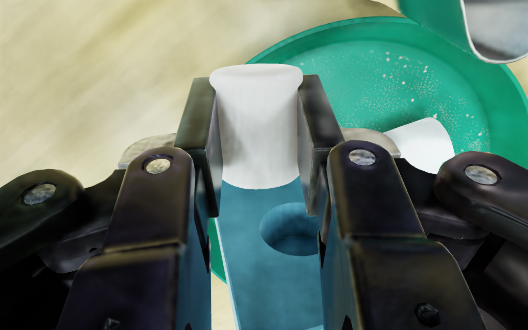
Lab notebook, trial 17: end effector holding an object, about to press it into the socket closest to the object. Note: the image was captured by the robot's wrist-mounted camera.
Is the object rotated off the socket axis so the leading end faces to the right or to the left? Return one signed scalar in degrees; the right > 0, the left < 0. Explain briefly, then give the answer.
Leading end at [260, 171]
30 mm back along its center line: [256, 77]
If it were straight, that would be at [255, 79]
The difference has a component of 0.3 px to the left
At about 3.51 px/mm, that's 0.3 / 3.51 = 0.1 mm
Its tail end leans asin(0.1 / 30) = 0° that way
Answer: 0

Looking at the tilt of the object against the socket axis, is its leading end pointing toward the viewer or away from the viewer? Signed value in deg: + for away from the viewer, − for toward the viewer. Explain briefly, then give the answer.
Leading end at [260, 171]
30 mm back along its center line: [256, 77]
If it were straight, that would be at [255, 79]
The difference has a component of 2.7 px away from the viewer
At about 0.97 px/mm, that's 2.7 / 0.97 = 2.8 mm
Its tail end leans asin(2.8 / 30) = 5° that way, so its leading end points toward the viewer
Answer: -5

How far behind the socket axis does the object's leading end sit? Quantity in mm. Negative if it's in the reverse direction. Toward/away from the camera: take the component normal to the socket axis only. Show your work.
Leading end at [260, 171], socket at [298, 226]
Gap along the axis ≈ 31.1 mm
Pushed straight in, it lands at [263, 241]
Its miss has a component of 15.2 px toward the viewer
Scale that way ≈ 1.78 px/mm
Offset = 15.2 / 1.78 = 8.5 mm
Answer: -8.5
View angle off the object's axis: 64°
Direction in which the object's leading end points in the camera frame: [0.04, 0.91, 0.42]
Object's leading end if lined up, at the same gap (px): [300, 158]
